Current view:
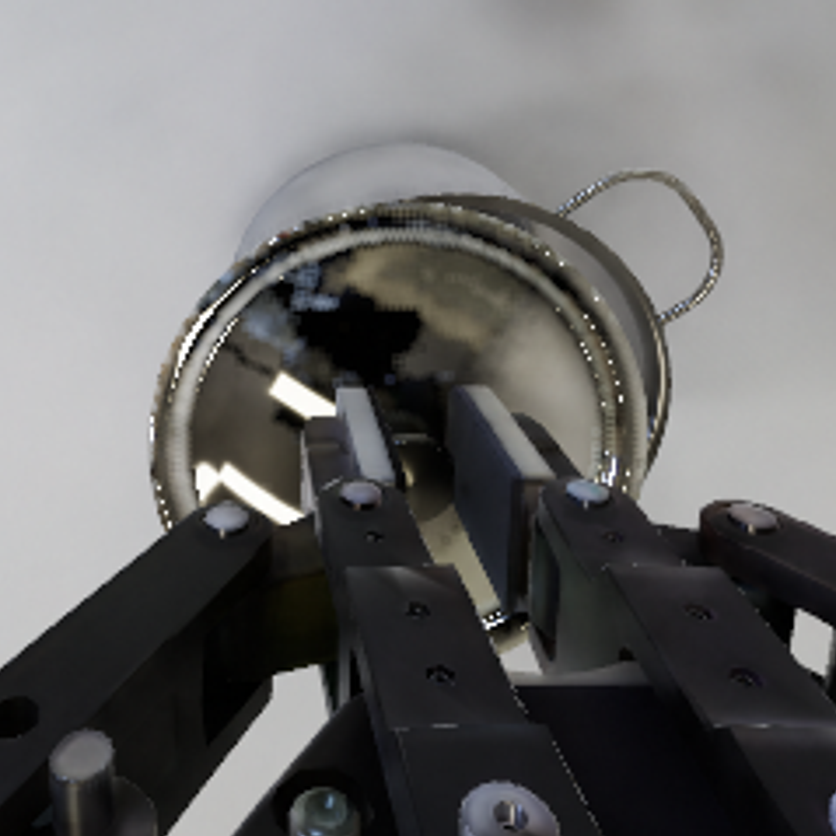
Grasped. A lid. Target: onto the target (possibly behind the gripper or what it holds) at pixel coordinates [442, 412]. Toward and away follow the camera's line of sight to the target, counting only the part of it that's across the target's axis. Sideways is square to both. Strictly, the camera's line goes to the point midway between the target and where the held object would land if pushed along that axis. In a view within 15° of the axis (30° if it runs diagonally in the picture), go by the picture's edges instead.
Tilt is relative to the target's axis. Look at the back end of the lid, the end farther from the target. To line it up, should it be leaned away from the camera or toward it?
Away
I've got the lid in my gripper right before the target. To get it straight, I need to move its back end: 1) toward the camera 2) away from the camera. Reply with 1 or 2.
2
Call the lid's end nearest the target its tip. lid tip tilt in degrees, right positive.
-4
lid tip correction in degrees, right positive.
4
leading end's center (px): (393,445)
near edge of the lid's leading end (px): (309,253)
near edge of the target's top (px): (360,211)
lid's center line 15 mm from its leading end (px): (409,475)
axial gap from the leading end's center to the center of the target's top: 0.97 cm
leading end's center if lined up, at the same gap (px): (453,435)
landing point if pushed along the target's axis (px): (385,421)
